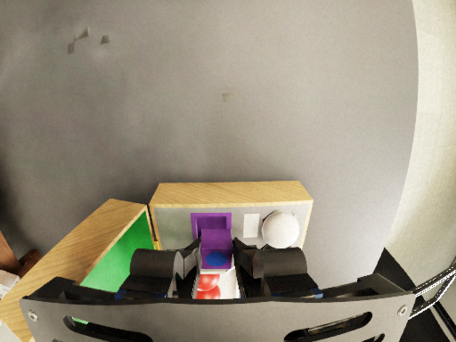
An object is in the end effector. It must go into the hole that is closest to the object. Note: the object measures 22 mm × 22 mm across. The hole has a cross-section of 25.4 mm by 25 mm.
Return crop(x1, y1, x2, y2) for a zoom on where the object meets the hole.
crop(170, 200, 270, 300)
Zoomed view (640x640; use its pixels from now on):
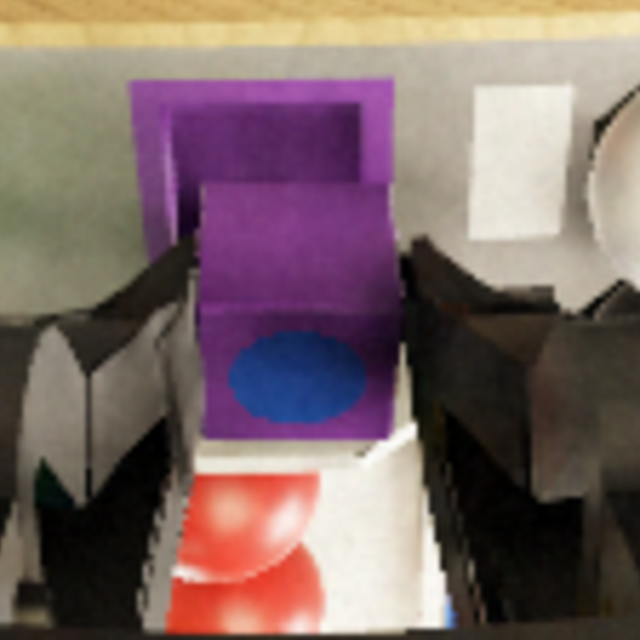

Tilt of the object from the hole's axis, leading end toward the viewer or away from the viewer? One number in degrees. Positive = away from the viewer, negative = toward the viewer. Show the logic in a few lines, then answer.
If it were straight, the object would be seen about 41° from end-on
It's seen about 41° from end-on
Its tail end leans 41 - 41 = 0°
Answer: 0

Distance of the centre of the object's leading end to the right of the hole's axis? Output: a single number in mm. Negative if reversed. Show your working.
Leading end at (295, 250), hole at (265, 184)
Gap along the axis ≈ 9.6 mm
Pushed straight in, it lands at (295, 201)
Its miss has a component of 30.2 px to the right
Scale that way ≈ 7.93 px/mm
Offset = 30.2 / 7.93 = 3.8 mm
Answer: 3.8

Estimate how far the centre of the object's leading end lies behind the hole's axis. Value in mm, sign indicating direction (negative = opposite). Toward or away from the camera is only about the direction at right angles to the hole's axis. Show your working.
Leading end at (295, 250), hole at (265, 184)
Gap along the axis ≈ 9.6 mm
Pushed straight in, it lands at (295, 201)
Its miss has a component of 17.1 px away from the viewer
Scale that way ≈ 6.15 px/mm
Offset = 17.1 / 6.15 = 2.8 mm
Answer: 2.8
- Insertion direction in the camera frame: [-0.04, -0.39, 0.92]
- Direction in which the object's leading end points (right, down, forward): [-0.05, -0.39, 0.92]
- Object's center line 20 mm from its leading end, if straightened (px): (296, 366)
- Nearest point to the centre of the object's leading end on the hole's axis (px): (264, 232)
